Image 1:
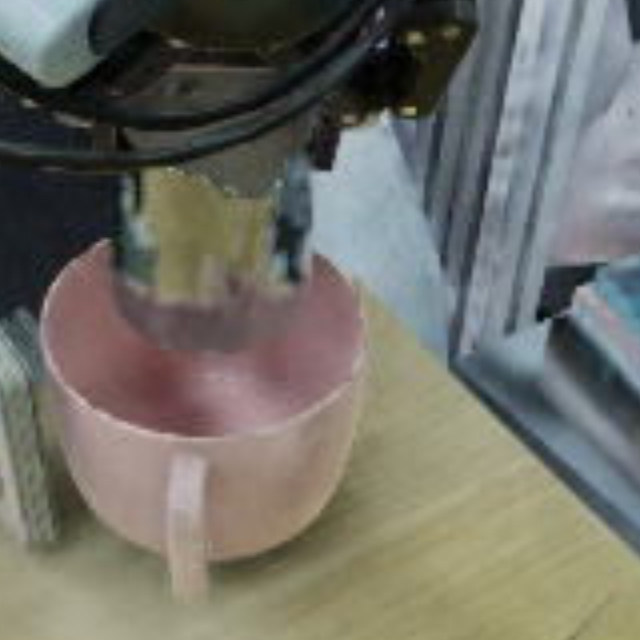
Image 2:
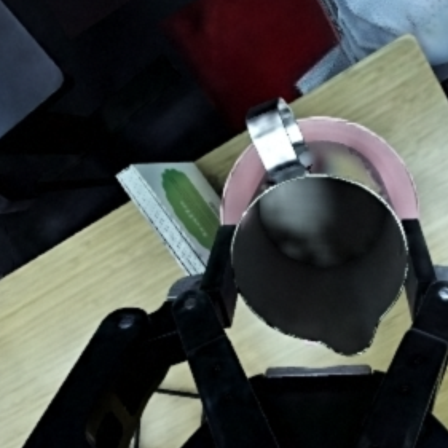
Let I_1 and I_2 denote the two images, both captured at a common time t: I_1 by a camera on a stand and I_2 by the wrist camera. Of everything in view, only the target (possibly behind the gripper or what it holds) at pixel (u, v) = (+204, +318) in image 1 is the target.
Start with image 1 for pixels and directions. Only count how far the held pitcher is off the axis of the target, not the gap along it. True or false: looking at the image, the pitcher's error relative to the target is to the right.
True
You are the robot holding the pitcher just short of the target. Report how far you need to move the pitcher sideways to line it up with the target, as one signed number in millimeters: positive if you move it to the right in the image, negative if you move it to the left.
-1.9 mm
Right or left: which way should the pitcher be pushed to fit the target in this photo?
It should be pushed to the left.
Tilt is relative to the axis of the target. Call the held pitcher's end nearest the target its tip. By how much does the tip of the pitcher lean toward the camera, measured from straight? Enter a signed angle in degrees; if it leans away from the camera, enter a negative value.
-8°
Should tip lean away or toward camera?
toward
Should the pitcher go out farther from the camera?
No
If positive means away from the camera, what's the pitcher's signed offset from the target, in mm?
+9.3 mm
